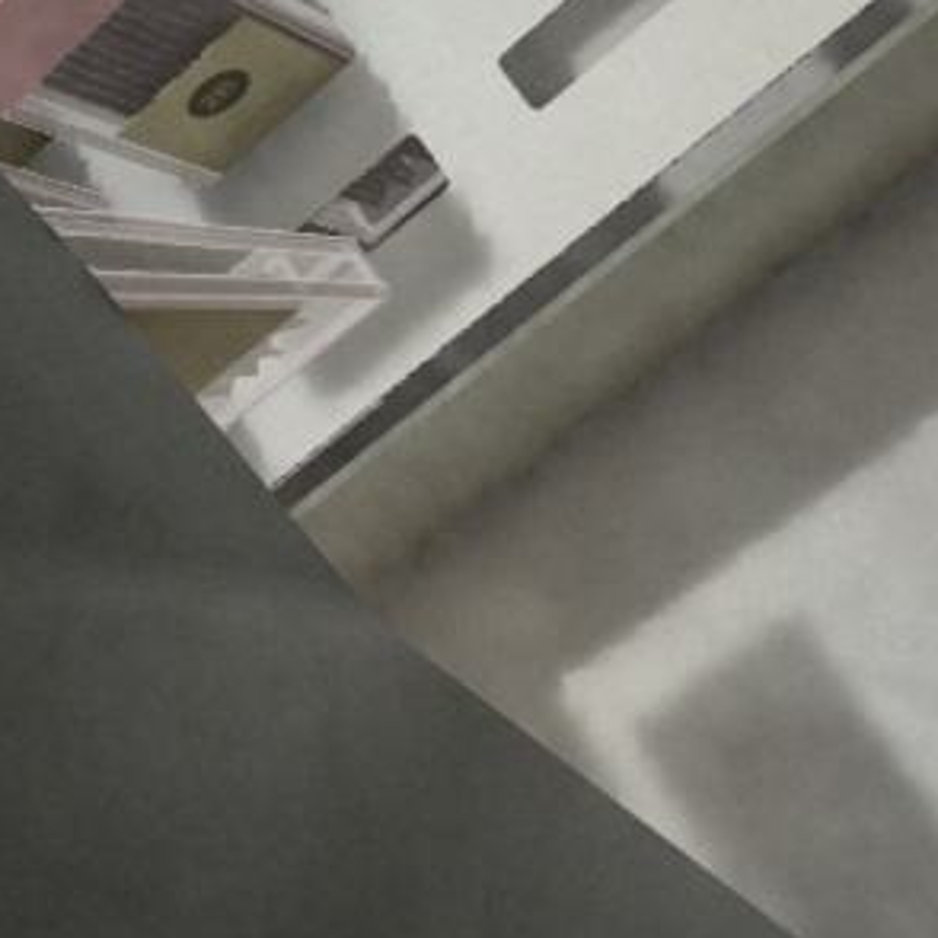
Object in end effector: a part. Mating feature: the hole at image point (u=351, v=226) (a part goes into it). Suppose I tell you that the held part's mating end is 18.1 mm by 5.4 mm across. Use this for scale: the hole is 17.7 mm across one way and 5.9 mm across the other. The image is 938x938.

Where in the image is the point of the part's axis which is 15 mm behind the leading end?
[194, 343]

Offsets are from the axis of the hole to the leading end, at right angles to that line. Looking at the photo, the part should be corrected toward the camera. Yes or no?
No

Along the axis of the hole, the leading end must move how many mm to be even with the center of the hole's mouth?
17.6 mm

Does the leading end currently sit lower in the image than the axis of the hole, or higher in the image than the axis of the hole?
Lower

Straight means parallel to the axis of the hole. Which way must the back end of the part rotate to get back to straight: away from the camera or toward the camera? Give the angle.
Away from the camera, 7°

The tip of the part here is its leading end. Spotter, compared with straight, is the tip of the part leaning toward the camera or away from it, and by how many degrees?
Away from the camera, 7°

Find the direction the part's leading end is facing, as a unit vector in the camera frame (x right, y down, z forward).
[0.45, 0.05, 0.89]

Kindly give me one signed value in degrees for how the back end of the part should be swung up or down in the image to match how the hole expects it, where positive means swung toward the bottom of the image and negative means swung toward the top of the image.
-5°

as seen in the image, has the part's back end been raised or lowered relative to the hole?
it's been lowered.

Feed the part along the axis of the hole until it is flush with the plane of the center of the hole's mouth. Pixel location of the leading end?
[386, 364]

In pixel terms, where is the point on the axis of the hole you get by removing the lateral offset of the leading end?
[246, 189]

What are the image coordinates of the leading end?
[282, 341]
